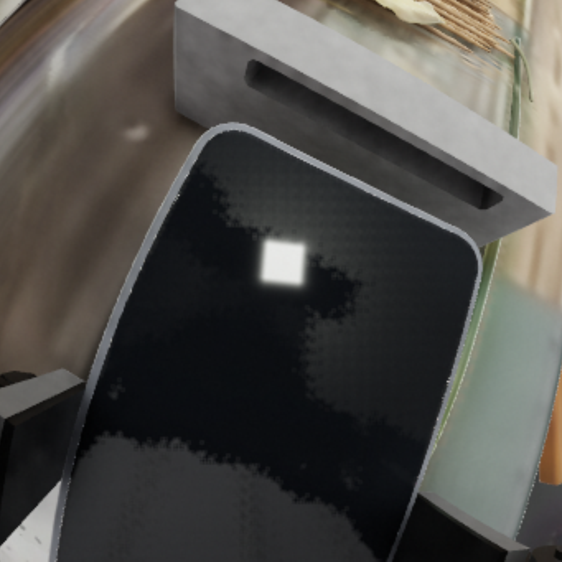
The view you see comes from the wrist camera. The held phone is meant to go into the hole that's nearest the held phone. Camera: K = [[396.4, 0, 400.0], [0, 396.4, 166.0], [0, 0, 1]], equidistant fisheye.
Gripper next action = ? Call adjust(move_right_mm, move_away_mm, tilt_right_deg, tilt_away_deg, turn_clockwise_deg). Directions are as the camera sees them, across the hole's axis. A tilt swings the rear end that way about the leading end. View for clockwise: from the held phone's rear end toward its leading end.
adjust(0.3, -0.1, 0, -6, 0)

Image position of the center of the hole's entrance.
(377, 140)

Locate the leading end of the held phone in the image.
(358, 185)

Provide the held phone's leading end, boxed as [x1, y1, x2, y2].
[233, 114, 479, 242]

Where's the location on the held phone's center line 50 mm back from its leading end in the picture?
(275, 404)

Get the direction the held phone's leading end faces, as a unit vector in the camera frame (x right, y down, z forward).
[0.29, -0.83, 0.47]

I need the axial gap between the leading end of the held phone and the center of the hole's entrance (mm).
13.2 mm

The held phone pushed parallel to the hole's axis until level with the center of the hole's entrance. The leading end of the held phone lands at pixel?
(376, 140)
